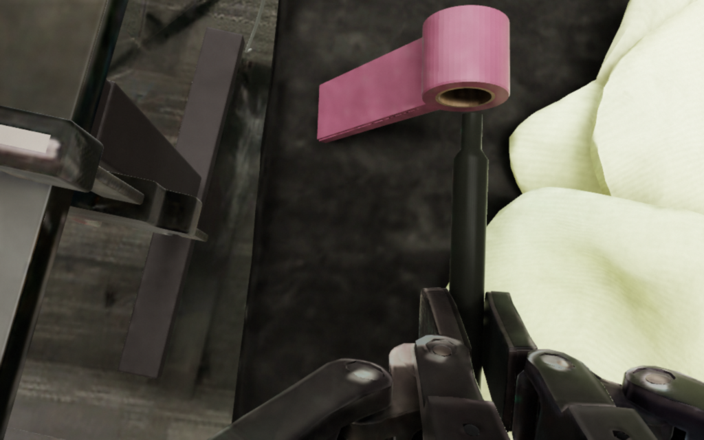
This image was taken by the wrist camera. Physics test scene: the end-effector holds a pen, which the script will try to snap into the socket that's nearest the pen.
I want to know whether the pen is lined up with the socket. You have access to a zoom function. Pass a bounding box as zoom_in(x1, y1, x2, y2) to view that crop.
zoom_in(360, 50, 550, 240)
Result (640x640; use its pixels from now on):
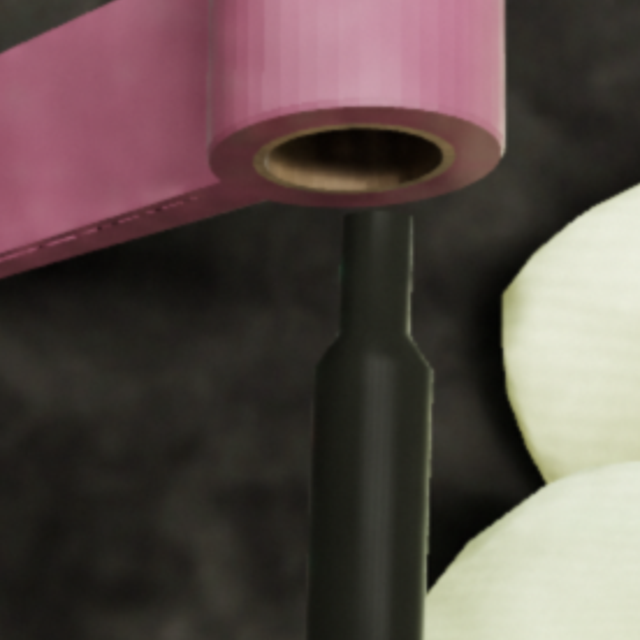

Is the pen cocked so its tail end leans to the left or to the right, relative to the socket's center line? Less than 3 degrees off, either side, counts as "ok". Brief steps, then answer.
Leading end at [376, 217]
30 mm back along its center line: [365, 568]
If it were straight, that would be at [375, 564]
The difference has a component of 9.3 px to the left
At about 12.1 px/mm, that's 9.3 / 12.1 = 0.8 mm
Its tail end leans asin(0.8 / 30) = 2° that way, so its leading end points to the right
=> ok

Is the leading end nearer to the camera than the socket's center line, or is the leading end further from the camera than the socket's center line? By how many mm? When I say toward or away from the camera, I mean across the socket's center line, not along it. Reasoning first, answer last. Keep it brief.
Leading end at [376, 217], socket at [353, 160]
Gap along the axis ≈ 4.6 mm
Pushed straight in, it lands at [377, 166]
Its miss has a component of 6.9 px further from the camera
Scale that way ≈ 4.08 px/mm
Offset = 6.9 / 4.08 = 1.7 mm
=> further, 1.7 mm

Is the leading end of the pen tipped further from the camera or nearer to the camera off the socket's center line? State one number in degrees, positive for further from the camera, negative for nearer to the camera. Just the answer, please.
-8

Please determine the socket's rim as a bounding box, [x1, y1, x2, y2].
[264, 128, 443, 189]

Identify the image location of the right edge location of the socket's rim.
[443, 157]

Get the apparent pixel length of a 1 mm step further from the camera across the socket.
4.1

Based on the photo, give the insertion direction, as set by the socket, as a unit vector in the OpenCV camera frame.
[0.03, -0.99, 0.14]

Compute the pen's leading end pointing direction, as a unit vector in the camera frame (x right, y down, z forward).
[0.03, -1.00, 0.00]
